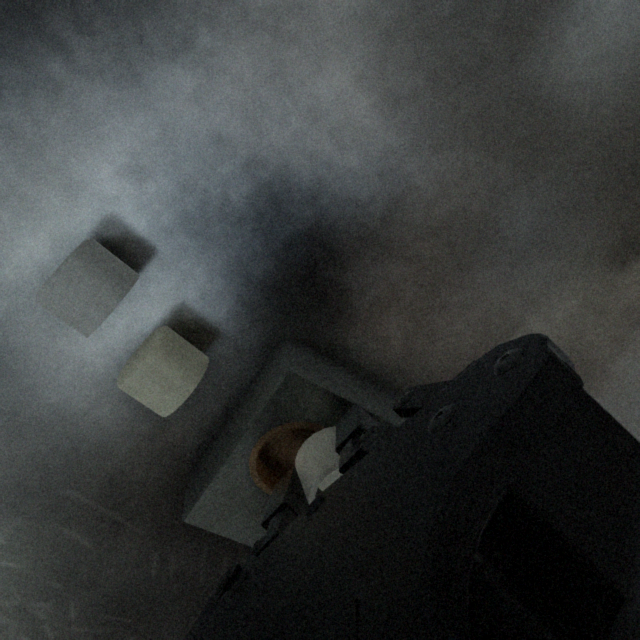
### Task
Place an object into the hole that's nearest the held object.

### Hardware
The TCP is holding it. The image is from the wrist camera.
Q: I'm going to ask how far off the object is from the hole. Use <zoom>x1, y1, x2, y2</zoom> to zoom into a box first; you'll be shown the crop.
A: <zoom>250, 340, 470, 560</zoom>
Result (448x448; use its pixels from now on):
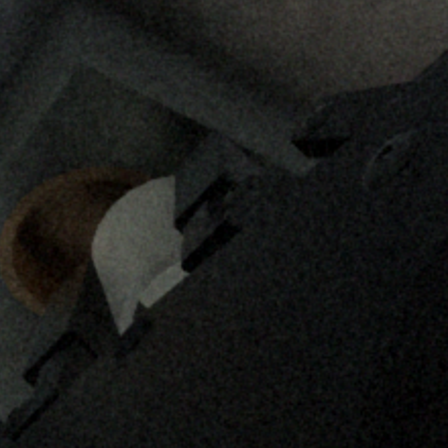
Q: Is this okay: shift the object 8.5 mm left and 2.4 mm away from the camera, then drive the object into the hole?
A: No. Swing the object's tail end 8 degrees left, pivoting on its leading end. Then make that move, and slide it straight in.
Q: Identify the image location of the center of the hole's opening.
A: (96, 248)
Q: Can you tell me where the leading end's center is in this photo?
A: (163, 235)
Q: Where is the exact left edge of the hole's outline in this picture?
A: (12, 266)
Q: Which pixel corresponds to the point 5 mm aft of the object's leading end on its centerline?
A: (175, 261)
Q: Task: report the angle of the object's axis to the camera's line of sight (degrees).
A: 41 degrees
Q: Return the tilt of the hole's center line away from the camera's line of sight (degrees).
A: 39 degrees
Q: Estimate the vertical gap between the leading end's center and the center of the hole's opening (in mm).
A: 3.2 mm
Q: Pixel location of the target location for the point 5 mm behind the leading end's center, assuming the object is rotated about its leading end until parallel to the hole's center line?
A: (170, 262)
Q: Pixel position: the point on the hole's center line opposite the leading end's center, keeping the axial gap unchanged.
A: (99, 265)
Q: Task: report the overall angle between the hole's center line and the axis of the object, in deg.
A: 8 degrees
